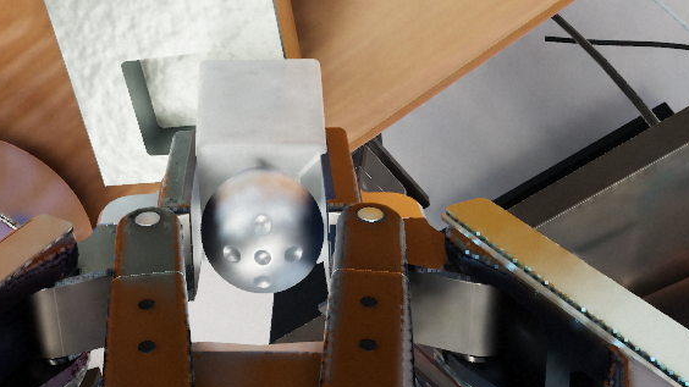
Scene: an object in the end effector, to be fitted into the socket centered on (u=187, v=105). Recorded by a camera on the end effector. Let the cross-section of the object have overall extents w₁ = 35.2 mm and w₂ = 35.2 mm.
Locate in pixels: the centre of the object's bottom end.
(259, 115)
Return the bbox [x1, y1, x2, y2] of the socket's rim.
[119, 49, 253, 156]
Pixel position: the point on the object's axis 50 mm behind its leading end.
(261, 192)
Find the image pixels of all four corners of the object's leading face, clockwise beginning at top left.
(198, 59), (319, 58), (319, 171), (202, 171)
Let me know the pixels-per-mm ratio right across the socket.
3.2
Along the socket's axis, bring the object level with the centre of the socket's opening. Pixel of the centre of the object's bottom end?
(263, 96)
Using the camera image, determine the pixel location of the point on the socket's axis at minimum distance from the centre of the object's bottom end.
(180, 124)
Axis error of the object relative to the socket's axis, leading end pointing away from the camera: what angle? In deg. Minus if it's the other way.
14
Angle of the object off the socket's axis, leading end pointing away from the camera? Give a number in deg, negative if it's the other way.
14
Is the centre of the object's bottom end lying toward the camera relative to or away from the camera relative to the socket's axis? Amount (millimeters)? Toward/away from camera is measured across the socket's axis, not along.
Toward, 11 mm
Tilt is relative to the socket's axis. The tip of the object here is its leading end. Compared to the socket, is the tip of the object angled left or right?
Left.
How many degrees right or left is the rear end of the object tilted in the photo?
3° right.
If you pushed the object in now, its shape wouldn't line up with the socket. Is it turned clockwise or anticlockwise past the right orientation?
It's turned clockwise past it.
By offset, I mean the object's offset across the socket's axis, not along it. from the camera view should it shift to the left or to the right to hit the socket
to the left
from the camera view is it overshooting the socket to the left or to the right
to the right
